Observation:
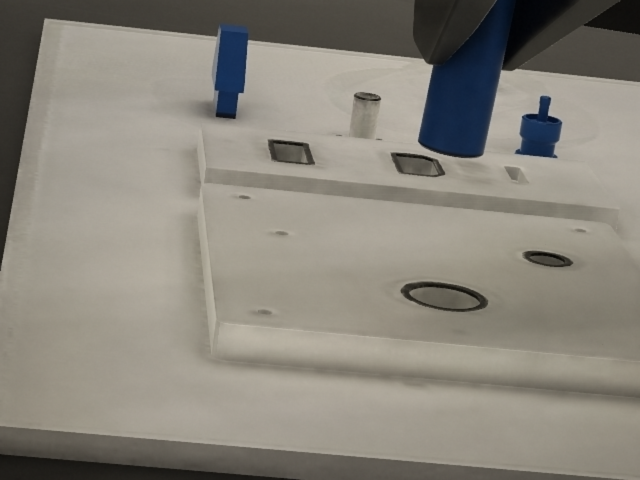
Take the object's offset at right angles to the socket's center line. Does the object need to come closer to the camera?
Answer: Yes.

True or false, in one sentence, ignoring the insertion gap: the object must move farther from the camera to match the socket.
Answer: False, it must not move farther from the camera.

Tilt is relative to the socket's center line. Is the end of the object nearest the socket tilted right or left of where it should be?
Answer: left

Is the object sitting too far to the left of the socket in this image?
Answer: Yes

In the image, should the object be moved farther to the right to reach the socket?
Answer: Yes

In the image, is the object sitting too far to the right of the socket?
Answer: No
